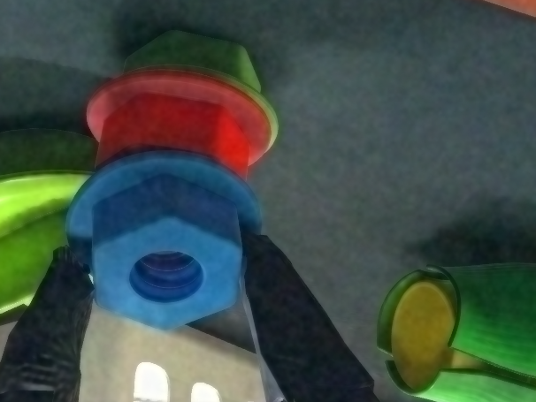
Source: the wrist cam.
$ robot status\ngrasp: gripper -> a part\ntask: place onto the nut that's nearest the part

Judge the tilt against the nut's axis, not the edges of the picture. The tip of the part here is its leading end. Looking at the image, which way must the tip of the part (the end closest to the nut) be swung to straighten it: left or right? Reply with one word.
right
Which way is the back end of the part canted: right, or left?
It's canted right.
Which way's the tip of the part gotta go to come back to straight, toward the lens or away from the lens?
Toward
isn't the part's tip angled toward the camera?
no
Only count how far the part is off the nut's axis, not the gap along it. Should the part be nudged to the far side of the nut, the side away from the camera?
No
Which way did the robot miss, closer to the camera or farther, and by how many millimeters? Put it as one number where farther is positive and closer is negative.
+3 mm
